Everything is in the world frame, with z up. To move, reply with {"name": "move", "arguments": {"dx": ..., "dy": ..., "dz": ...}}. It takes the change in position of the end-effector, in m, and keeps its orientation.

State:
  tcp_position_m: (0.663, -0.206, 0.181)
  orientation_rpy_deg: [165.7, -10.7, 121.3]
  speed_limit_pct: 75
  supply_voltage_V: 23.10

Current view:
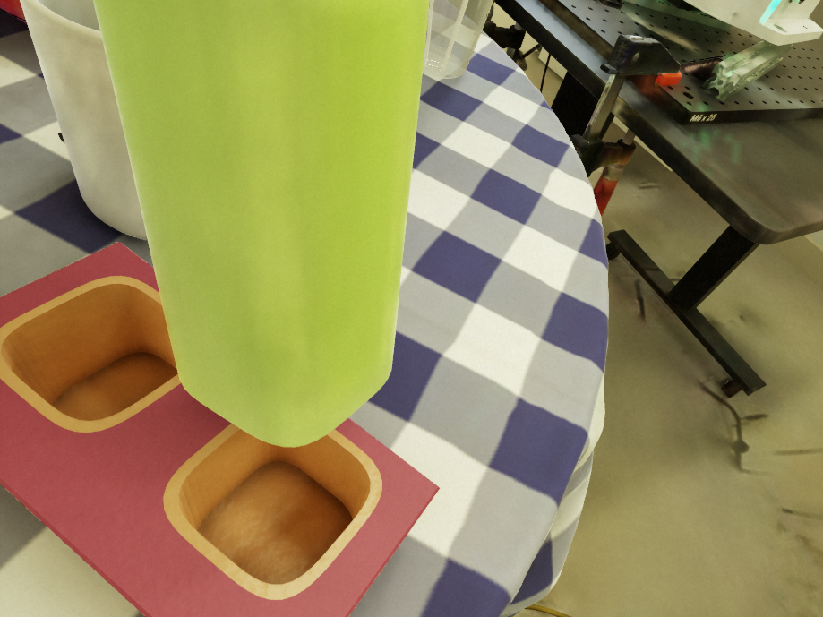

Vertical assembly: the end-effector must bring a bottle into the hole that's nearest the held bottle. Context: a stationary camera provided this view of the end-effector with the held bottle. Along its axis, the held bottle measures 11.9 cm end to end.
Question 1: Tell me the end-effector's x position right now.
0.663 m

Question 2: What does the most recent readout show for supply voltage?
23.10 V

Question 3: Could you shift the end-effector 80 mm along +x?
{"name": "move", "arguments": {"dx": 0.080, "dy": 0.000, "dz": 0.000}}
